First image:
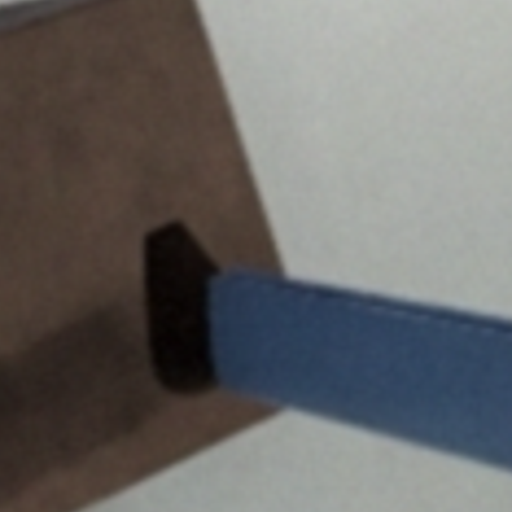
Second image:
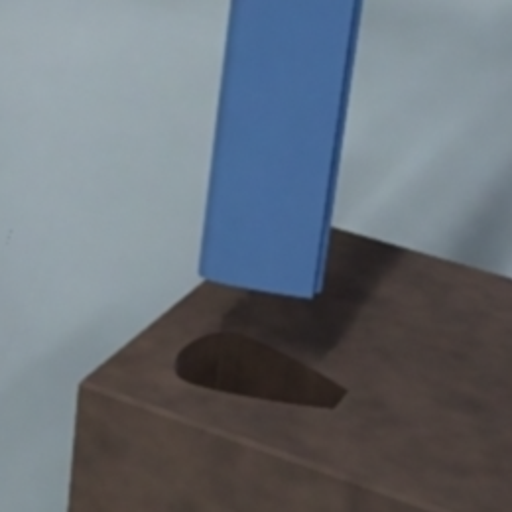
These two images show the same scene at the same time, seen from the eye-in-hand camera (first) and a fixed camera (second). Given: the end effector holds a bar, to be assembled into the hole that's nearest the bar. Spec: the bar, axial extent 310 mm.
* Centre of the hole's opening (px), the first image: [190, 308]
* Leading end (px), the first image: [238, 331]
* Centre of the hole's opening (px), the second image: [260, 372]
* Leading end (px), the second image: [258, 280]
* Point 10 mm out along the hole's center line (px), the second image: [272, 286]
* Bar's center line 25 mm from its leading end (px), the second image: [290, 39]
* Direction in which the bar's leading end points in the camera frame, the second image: [-0.12, 0.97, 0.23]
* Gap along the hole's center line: 9.7 mm
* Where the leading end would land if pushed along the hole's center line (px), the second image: [247, 363]
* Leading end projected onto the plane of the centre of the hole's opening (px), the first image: [189, 329]
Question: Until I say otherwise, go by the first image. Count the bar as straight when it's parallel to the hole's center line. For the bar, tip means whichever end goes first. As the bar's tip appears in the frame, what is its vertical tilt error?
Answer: Tip tilted up
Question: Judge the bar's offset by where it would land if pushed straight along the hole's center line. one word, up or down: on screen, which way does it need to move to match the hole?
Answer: up
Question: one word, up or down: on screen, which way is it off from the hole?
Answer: down
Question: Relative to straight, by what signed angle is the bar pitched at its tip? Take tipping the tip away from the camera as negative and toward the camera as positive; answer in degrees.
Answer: -5°
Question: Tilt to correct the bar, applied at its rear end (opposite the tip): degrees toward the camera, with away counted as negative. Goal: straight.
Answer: -5°
